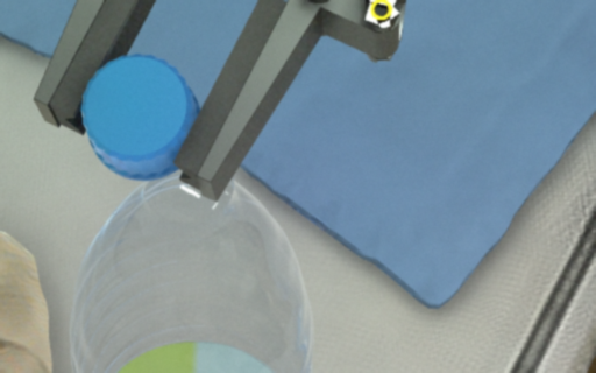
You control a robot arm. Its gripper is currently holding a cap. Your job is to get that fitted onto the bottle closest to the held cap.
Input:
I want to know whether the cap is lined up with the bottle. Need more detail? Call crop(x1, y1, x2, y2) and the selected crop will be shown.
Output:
crop(0, 10, 260, 270)
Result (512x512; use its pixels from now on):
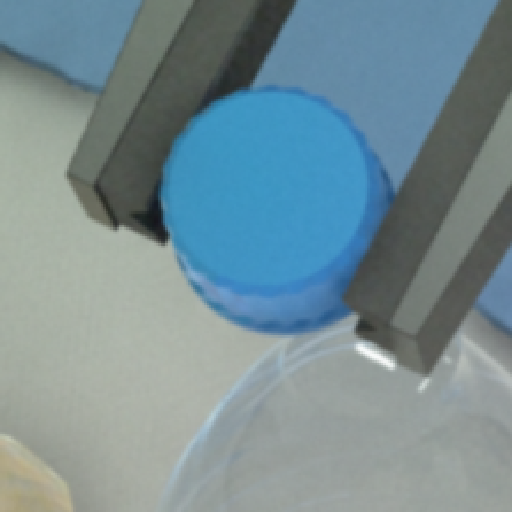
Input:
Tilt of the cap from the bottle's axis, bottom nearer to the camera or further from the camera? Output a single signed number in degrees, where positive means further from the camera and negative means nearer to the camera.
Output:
+16
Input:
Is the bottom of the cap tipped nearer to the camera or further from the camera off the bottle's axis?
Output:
further
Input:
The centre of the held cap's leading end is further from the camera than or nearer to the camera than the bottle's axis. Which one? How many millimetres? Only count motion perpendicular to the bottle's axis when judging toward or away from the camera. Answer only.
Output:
further, 14.3 mm
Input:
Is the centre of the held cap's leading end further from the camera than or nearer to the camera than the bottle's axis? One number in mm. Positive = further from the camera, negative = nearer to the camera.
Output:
+14.3
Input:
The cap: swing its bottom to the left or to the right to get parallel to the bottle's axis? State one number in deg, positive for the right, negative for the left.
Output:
-6
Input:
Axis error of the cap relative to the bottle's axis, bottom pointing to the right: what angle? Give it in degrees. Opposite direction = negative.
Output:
+6
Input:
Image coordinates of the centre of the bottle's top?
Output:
x=372, y=337
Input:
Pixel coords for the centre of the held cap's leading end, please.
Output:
x=286, y=225
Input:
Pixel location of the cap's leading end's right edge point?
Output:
x=399, y=219
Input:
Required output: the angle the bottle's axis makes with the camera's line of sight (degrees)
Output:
29°
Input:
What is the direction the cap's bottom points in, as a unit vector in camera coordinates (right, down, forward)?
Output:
[0.05, 0.23, 0.97]
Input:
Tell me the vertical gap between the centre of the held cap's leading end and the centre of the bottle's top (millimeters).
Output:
8.5 mm
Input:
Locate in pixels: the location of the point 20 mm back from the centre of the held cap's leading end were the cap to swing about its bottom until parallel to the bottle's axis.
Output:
x=283, y=152
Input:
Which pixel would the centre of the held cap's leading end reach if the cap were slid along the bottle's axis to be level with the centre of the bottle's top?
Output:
x=288, y=255
